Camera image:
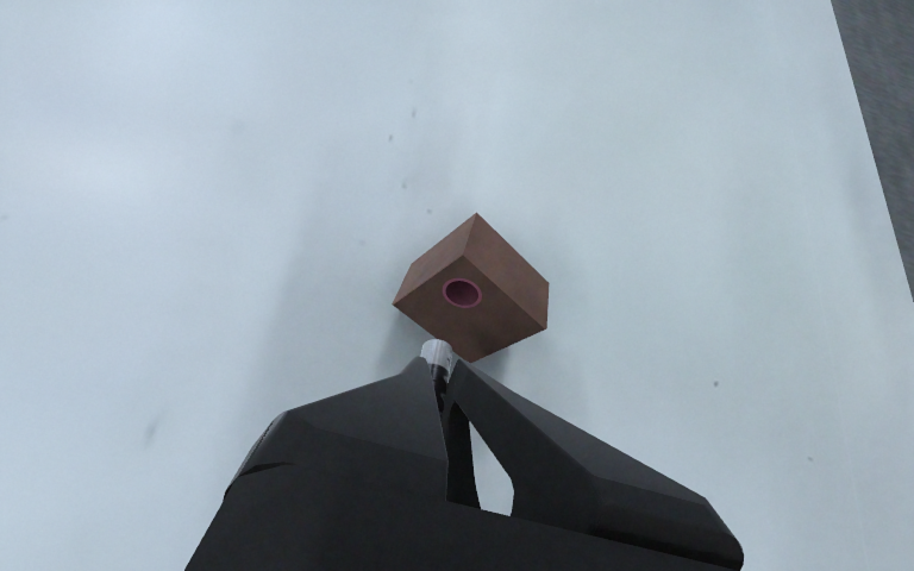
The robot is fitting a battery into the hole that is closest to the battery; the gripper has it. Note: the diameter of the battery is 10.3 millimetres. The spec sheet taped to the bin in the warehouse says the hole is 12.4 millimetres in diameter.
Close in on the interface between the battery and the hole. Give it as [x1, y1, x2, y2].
[380, 280, 510, 410]
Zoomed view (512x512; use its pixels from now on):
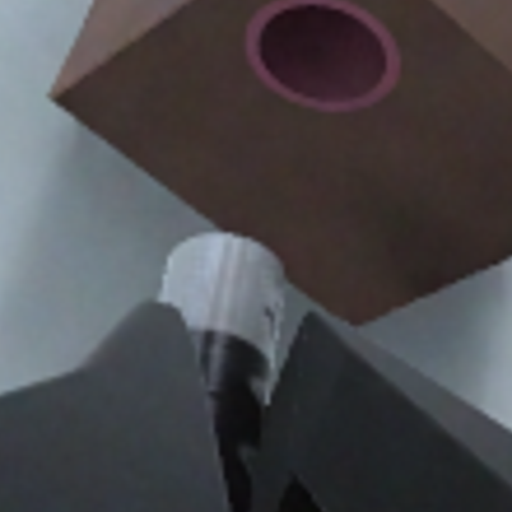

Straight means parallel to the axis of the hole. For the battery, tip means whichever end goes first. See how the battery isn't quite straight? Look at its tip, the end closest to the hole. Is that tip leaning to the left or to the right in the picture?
Left

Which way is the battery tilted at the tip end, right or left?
Left

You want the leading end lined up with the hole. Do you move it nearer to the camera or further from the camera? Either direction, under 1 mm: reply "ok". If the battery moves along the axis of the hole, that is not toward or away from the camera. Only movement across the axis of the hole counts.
Nearer

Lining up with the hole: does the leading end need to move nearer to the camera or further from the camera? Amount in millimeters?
Nearer, 6.3 mm

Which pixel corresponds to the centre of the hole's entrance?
(321, 54)

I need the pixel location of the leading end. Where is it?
(228, 261)

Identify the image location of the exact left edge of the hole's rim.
(259, 35)

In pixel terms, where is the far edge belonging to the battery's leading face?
(218, 294)

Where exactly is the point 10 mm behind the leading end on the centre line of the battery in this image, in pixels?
(210, 358)

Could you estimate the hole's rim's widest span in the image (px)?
131 px

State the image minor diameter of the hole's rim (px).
92 px

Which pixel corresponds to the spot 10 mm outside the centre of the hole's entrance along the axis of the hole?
(299, 130)

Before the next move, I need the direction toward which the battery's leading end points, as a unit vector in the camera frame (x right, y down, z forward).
[0.11, -0.69, 0.72]

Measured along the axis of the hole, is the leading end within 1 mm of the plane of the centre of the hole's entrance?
No

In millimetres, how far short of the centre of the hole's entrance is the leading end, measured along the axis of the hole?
21.5 mm

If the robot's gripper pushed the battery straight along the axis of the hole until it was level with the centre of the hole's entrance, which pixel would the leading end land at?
(282, 90)

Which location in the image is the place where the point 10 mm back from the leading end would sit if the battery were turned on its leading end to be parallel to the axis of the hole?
(199, 355)

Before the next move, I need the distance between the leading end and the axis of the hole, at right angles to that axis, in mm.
6.8 mm
